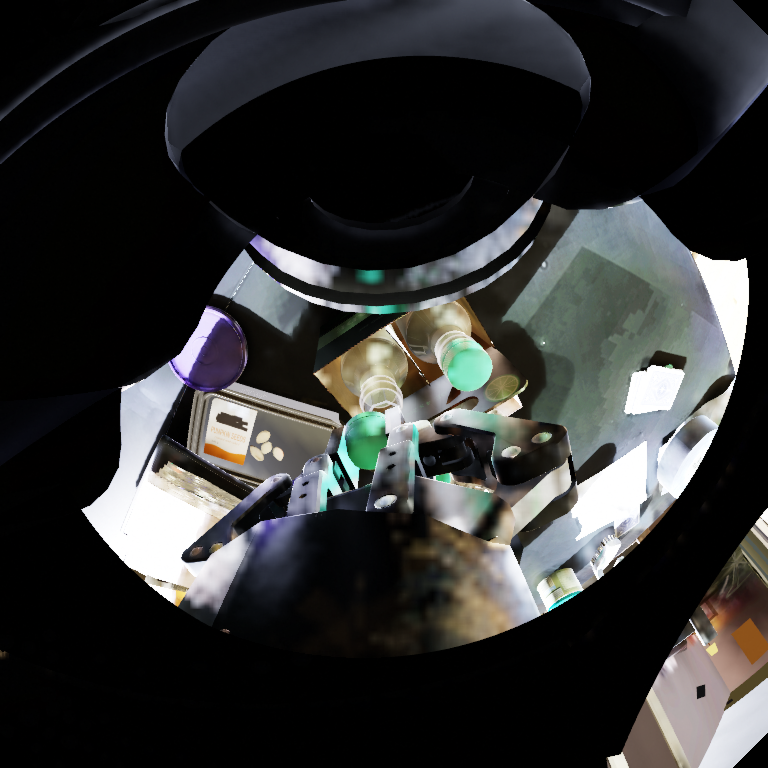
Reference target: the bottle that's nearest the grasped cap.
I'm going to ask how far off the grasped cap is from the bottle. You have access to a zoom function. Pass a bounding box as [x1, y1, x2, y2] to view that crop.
[300, 360, 430, 490]
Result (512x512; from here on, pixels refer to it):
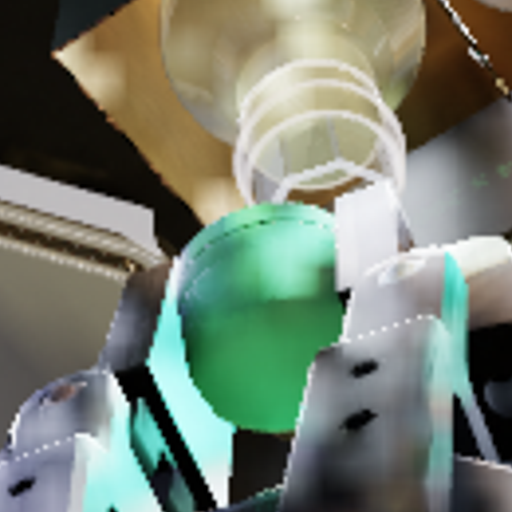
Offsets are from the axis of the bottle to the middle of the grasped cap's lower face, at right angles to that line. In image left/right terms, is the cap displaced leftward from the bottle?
Yes
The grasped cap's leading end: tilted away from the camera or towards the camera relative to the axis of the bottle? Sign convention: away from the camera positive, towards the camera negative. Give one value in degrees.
-11.7
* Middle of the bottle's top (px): (334, 225)
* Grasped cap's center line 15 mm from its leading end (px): (286, 355)
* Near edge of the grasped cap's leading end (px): (256, 203)
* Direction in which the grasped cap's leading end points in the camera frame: [-0.17, -0.60, 0.78]
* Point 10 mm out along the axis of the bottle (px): (343, 264)
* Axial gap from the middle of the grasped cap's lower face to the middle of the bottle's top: 9.6 mm
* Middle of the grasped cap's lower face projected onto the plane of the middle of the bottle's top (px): (264, 235)
